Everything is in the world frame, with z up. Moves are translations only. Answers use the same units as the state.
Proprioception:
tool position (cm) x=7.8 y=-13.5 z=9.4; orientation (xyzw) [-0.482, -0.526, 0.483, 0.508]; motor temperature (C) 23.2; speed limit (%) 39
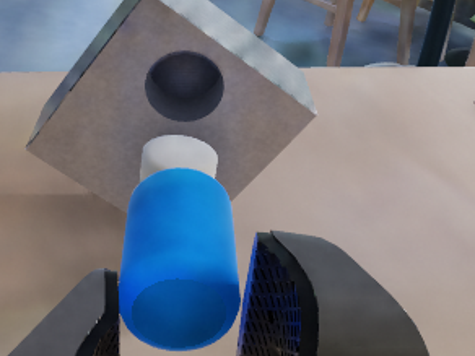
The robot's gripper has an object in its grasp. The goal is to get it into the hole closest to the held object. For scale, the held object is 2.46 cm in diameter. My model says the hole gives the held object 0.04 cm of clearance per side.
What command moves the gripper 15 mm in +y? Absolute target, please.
x=7.8 y=-12.0 z=9.4
